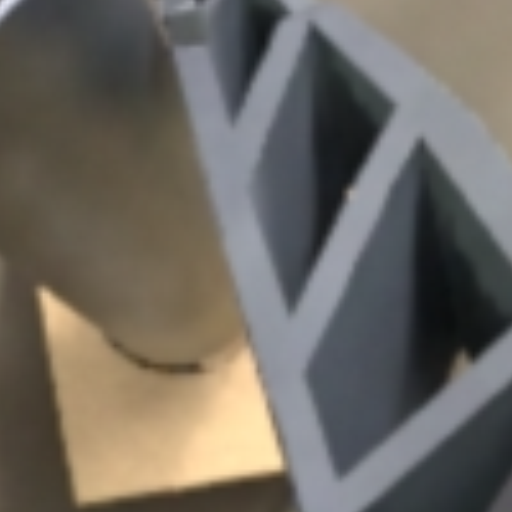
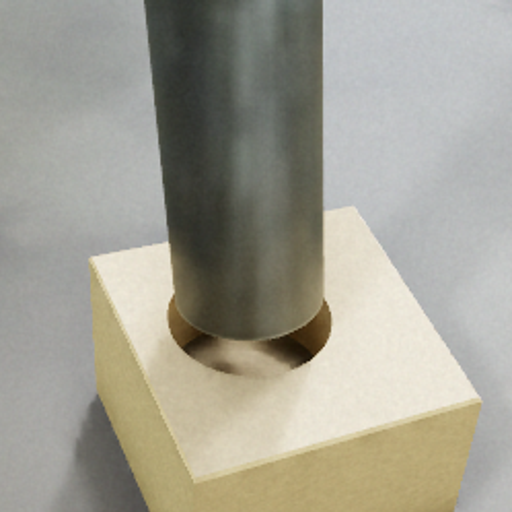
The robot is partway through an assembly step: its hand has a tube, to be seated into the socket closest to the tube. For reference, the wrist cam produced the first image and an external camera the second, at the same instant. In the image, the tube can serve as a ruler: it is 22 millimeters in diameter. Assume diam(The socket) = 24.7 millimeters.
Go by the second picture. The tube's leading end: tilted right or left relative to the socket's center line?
Right
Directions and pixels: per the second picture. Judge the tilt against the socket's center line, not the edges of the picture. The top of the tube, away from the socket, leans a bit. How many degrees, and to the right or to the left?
5° to the left
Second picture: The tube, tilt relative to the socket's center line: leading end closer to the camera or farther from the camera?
Closer
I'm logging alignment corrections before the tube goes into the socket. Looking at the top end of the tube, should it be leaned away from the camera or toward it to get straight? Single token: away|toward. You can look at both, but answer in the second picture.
toward
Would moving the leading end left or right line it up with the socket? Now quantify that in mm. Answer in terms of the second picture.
0.3 mm right
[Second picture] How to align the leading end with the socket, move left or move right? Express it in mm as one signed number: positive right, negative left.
0.3
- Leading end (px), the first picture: (176, 281)
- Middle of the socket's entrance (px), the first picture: (179, 283)
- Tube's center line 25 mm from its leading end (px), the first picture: (154, 254)
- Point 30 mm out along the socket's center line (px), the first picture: (170, 278)
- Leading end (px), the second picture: (250, 294)
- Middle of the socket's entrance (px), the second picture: (250, 316)
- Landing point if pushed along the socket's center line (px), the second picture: (248, 316)
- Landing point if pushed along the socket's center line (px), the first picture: (177, 282)
